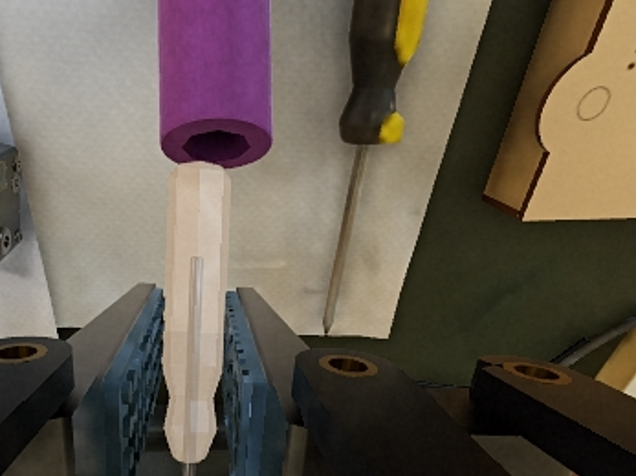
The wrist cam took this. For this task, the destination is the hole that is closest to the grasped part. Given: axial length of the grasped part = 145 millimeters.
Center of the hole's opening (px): (216, 147)
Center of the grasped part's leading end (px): (200, 172)
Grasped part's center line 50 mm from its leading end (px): (192, 366)
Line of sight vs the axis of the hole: 65.3 deg
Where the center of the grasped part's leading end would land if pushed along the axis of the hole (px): (199, 143)
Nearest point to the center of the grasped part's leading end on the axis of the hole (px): (216, 175)
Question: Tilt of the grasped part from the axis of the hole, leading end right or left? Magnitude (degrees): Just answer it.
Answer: Right, 3.3 deg
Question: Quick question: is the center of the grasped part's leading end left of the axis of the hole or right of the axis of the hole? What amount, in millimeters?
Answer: Left, 4.2 mm
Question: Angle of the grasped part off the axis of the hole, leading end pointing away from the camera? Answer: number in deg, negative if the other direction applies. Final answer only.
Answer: 1.2
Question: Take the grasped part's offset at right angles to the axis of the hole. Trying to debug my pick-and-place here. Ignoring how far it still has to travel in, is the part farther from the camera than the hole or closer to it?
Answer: Closer
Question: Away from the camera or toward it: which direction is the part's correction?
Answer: Away from the camera.
